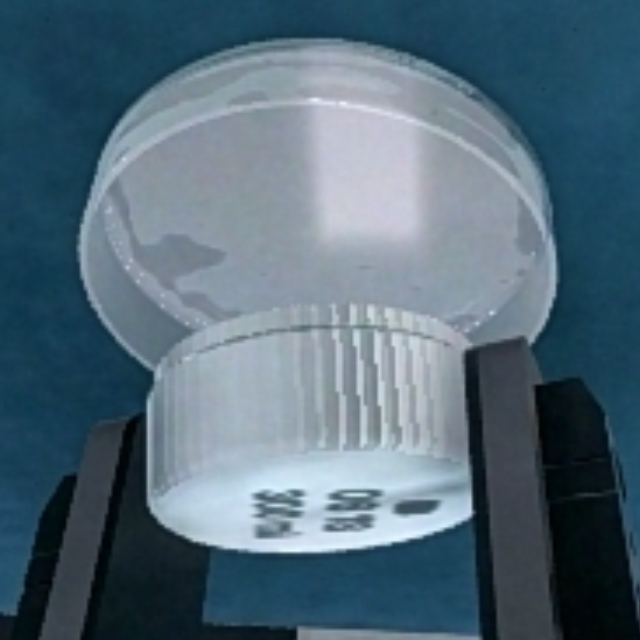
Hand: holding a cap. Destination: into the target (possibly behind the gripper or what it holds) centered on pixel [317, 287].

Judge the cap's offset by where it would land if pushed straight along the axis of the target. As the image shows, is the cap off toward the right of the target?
Yes

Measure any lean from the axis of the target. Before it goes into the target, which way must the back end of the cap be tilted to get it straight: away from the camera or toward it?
The back end must be tilted 14° toward the camera.

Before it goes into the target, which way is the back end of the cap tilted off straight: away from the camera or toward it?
The back end is tilted 14° away from the camera.

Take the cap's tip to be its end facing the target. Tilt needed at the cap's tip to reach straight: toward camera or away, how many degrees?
Away, 14°

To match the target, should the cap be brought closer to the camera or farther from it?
Closer

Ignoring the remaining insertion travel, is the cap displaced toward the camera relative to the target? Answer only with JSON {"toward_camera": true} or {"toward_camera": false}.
{"toward_camera": false}

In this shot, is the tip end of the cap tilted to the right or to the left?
It's tilted to the left.

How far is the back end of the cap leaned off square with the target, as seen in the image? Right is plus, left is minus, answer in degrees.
7°
